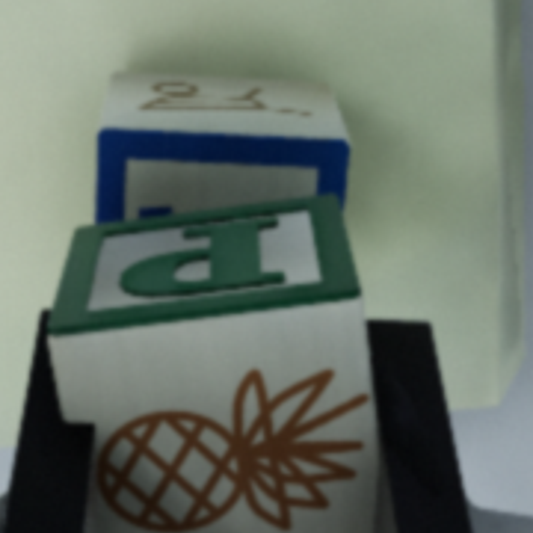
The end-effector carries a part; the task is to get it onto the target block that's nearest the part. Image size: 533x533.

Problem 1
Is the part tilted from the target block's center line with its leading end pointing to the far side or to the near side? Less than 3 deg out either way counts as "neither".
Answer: neither
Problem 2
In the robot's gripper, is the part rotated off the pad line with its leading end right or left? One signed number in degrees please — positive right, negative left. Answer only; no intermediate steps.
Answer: 0
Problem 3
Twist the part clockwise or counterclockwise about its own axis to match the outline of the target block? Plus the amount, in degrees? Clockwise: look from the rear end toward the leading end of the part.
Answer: Clockwise, 11 deg
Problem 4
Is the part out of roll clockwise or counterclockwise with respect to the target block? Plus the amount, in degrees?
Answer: Counterclockwise, 11 deg
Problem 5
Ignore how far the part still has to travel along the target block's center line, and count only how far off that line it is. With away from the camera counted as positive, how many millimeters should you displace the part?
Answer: -5.6 mm
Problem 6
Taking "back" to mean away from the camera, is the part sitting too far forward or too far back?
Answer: too far back
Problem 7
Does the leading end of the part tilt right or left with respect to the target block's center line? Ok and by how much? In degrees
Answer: Right, 1 deg
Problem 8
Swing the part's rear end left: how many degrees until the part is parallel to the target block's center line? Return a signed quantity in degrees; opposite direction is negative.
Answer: -1
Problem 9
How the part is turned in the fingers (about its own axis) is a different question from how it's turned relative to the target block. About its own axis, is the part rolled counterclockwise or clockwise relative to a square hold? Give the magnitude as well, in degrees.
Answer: Counterclockwise, 9 deg
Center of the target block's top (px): x=217, y=253
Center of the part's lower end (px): x=223, y=331
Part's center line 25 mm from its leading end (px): x=223, y=430
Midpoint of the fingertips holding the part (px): x=233, y=383
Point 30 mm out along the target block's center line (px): x=221, y=358
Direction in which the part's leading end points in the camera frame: [0.01, -0.36, 0.93]
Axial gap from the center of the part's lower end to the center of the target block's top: 1.01 cm
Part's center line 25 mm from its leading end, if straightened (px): x=227, y=432
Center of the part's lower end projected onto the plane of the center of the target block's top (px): x=221, y=297
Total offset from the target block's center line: 0.56 cm
